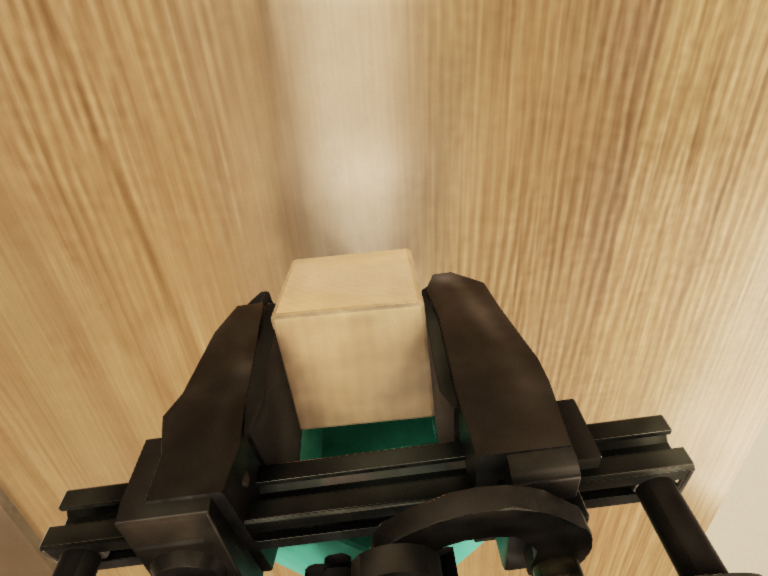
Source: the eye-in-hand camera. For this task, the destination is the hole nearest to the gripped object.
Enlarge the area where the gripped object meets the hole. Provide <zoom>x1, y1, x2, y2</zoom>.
<zoom>220, 220, 540, 540</zoom>
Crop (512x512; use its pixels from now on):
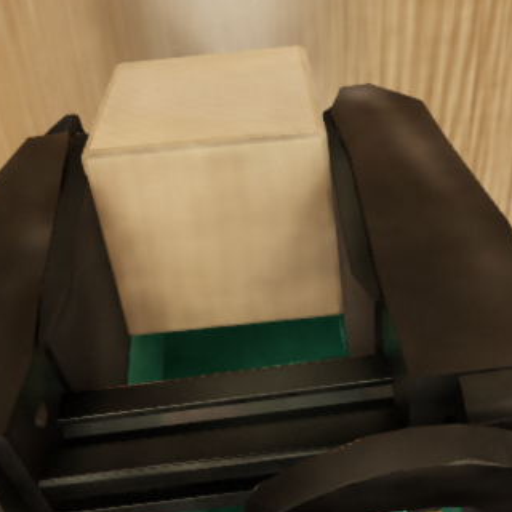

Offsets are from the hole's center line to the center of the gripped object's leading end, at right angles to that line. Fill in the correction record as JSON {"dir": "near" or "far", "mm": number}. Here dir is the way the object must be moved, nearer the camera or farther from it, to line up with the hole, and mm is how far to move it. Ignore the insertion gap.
{"dir": "near", "mm": 1}
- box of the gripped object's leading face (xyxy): [124, 204, 345, 339]

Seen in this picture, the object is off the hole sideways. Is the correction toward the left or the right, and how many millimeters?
Toward the left, 2 mm

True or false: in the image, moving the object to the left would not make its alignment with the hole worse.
True

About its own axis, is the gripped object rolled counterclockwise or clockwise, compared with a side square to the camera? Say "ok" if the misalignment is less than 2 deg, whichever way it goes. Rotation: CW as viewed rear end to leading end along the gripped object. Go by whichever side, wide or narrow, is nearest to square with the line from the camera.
clockwise
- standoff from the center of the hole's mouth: 4 mm
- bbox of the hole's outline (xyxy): [122, 213, 346, 391]

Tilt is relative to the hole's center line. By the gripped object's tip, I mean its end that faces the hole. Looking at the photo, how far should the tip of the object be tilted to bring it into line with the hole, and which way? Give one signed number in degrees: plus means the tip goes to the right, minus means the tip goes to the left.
6°
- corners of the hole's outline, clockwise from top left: [141, 246], [319, 213], [346, 352], [122, 391]
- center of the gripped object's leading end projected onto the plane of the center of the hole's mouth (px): [241, 283]
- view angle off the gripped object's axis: 54 deg
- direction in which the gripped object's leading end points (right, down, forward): [0.11, 0.91, 0.41]

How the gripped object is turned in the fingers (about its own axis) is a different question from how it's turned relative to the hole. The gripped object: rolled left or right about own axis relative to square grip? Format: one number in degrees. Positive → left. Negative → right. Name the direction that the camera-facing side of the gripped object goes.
1

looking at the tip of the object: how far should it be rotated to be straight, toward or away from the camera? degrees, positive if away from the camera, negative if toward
+6°

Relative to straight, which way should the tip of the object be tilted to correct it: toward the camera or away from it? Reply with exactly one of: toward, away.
away
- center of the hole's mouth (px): [231, 293]
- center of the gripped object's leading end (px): [236, 263]
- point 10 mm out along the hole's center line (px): [217, 246]
